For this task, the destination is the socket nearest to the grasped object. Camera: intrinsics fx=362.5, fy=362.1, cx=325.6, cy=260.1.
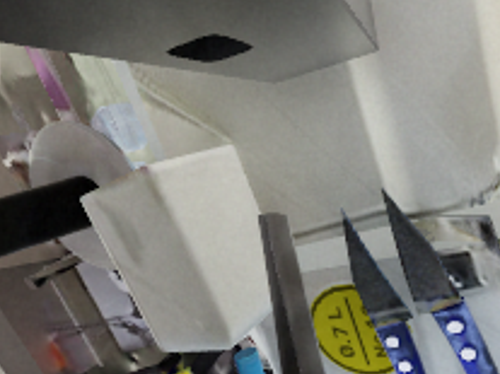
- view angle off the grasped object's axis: 83°
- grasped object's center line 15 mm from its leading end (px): (290, 304)
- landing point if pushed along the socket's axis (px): (224, 51)
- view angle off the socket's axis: 77°
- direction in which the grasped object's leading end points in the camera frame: [-0.19, -0.98, -0.02]
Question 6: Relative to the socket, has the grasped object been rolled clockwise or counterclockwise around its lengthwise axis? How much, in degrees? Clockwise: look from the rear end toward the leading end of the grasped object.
1° clockwise
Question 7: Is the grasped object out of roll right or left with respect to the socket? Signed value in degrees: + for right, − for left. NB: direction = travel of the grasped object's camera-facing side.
1
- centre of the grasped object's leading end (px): (273, 215)
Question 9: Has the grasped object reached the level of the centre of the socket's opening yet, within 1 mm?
no
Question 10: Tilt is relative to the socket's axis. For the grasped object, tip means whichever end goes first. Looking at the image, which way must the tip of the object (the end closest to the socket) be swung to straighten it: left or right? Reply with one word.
left
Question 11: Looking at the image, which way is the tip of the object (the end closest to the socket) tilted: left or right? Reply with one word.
right
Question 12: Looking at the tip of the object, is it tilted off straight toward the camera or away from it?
Away
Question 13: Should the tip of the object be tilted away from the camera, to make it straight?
No
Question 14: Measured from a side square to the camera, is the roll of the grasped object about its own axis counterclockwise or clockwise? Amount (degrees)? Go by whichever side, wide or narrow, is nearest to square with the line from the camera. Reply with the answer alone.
24° counterclockwise
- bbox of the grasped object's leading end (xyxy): [257, 212, 287, 217]
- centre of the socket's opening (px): (212, 50)
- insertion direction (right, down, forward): [-0.24, -0.91, -0.33]
